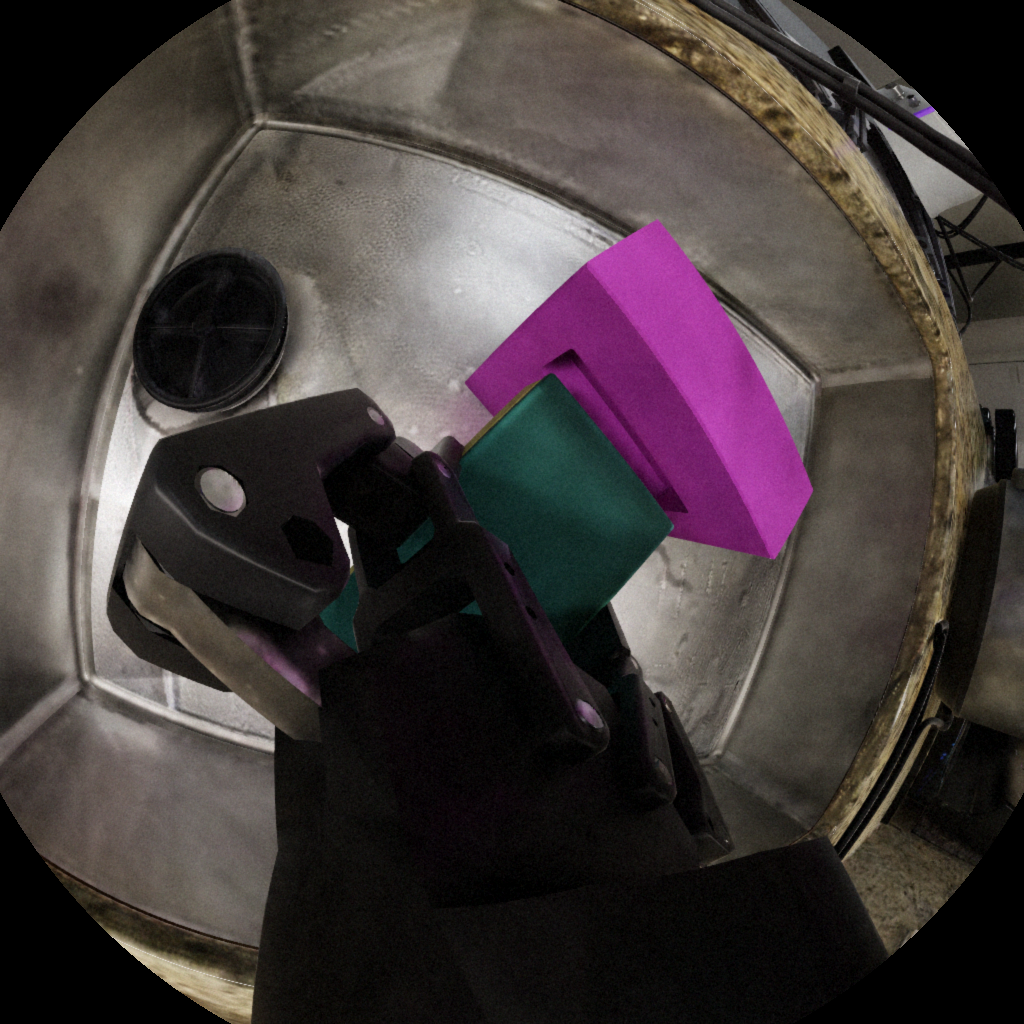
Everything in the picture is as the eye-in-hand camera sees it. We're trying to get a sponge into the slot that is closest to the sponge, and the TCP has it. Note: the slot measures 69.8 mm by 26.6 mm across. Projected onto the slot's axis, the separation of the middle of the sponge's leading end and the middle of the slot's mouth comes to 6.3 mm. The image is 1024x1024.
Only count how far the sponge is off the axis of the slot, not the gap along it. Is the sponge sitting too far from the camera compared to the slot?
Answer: Yes

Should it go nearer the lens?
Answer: Yes

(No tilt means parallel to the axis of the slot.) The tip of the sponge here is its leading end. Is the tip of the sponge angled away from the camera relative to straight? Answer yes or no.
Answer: no

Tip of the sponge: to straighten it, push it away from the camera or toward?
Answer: Away

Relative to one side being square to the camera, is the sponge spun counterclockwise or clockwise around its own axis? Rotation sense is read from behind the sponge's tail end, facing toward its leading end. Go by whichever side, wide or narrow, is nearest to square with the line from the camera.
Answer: clockwise
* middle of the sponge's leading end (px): [604, 452]
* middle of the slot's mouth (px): [616, 439]
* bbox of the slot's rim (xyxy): [538, 347, 690, 514]
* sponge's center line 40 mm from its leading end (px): [524, 537]
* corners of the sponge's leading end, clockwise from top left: [527, 382], [553, 370], [678, 525], [640, 513]
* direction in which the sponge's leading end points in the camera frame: [0.69, -0.72, 0.07]
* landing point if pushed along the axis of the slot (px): [615, 441]
